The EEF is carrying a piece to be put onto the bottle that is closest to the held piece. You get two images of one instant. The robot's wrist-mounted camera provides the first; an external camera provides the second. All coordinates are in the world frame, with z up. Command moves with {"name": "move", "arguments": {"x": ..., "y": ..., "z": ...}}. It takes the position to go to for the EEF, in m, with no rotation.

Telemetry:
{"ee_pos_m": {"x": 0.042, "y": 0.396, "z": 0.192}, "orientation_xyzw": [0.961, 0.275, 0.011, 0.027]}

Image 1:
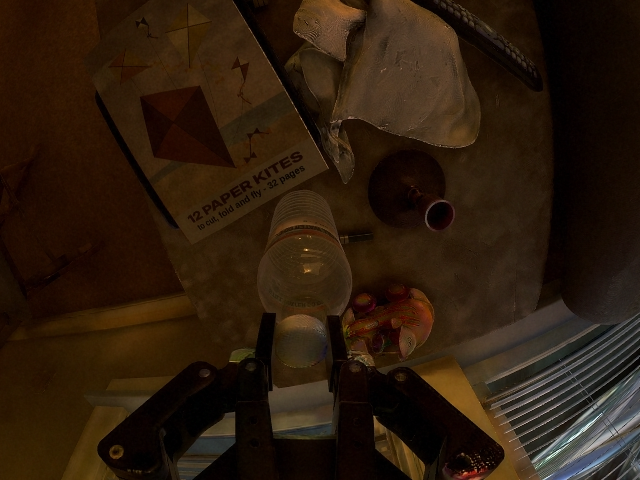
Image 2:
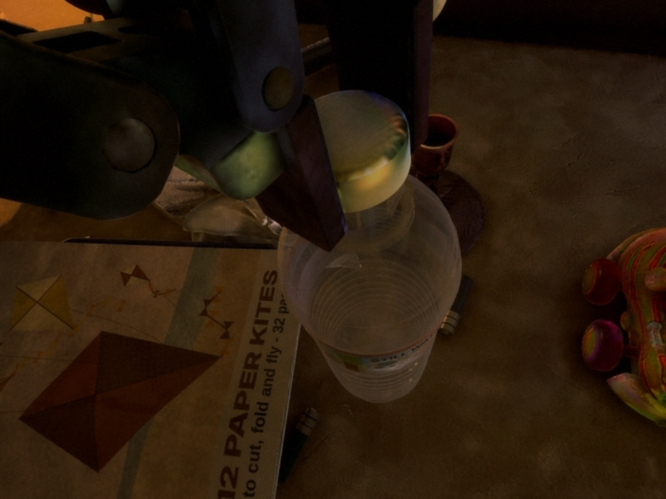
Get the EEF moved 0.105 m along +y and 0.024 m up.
{"name": "move", "arguments": {"x": 0.042, "y": 0.501, "z": 0.216}}
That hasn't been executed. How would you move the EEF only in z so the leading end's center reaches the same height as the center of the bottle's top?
{"name": "move", "arguments": {"x": 0.042, "y": 0.396, "z": 0.184}}
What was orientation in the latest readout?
[0.961, 0.275, 0.011, 0.027]
